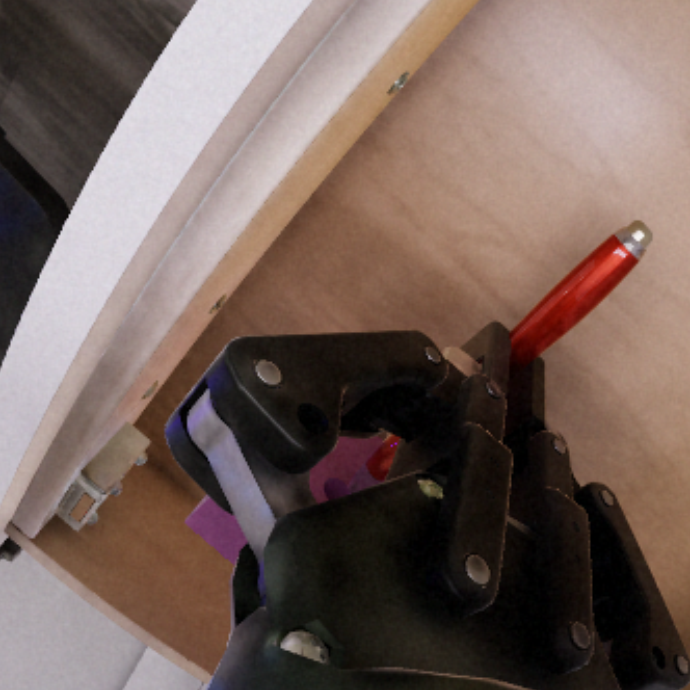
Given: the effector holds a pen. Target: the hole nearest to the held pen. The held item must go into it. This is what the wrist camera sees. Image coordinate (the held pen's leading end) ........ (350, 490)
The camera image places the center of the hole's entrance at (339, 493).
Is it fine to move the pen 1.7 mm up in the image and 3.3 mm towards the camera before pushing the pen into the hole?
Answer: Yes. It's already straight, so go ahead.
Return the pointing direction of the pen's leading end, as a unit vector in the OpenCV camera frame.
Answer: [-0.64, 0.68, 0.36]
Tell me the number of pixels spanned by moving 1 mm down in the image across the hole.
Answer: 2.7
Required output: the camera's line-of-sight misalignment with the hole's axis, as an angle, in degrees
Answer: 50
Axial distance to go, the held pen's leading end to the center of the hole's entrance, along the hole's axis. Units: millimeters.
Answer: 2.6 mm
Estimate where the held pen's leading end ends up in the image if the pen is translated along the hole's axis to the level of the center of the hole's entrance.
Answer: (346, 493)
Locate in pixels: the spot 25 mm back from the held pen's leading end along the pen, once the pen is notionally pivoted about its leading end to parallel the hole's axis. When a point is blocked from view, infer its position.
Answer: (395, 455)
